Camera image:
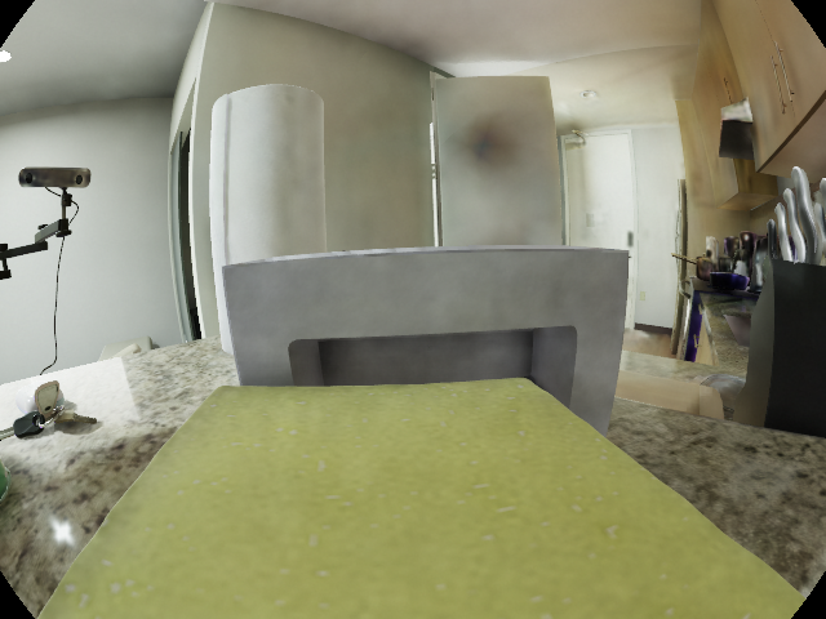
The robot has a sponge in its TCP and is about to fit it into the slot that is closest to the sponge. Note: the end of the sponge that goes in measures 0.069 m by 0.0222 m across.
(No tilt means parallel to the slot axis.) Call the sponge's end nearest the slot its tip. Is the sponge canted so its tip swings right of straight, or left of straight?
Left
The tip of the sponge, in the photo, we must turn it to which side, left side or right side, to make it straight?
right
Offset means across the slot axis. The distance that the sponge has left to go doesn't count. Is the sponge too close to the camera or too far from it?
Too far
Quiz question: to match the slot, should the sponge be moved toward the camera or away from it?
Toward it
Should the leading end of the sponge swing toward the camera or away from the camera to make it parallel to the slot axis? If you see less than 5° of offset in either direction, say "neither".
neither
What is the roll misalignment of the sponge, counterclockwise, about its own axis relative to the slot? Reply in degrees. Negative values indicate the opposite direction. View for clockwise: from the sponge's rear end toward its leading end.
-3
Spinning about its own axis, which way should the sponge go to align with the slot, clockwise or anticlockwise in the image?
It should go anticlockwise.
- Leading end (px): (375, 427)
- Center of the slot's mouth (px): (441, 385)
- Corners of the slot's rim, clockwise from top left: (286, 339), (578, 323), (568, 415), (303, 436)
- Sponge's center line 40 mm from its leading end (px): (400, 583)
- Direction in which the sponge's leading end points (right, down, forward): [-0.17, -0.17, 0.97]
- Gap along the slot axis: 13 mm
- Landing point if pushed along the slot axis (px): (377, 400)
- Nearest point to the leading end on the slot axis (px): (448, 410)
